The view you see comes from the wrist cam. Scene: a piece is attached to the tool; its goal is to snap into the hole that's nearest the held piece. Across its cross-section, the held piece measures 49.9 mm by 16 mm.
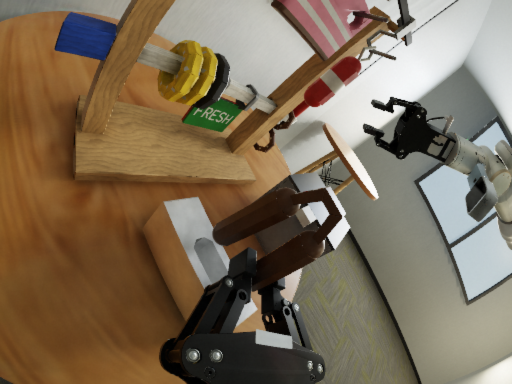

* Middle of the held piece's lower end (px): (228, 260)
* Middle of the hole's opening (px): (217, 272)
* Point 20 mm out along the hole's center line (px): (236, 262)
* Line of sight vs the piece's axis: 45°
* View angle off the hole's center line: 39°
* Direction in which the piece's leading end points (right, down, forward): [-0.70, 0.51, 0.50]
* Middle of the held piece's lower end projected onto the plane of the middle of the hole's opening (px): (223, 264)
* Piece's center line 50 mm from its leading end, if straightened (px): (285, 228)
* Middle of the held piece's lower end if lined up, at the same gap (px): (223, 269)
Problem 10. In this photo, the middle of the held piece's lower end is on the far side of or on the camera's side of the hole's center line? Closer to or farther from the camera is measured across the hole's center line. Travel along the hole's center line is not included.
Far side
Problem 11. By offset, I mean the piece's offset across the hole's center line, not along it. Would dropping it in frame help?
Yes
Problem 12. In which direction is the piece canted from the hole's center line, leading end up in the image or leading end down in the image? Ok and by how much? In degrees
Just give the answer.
Up, 1°
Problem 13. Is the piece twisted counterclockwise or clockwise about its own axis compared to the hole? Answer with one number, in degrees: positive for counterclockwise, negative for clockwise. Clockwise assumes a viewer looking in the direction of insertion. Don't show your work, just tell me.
2
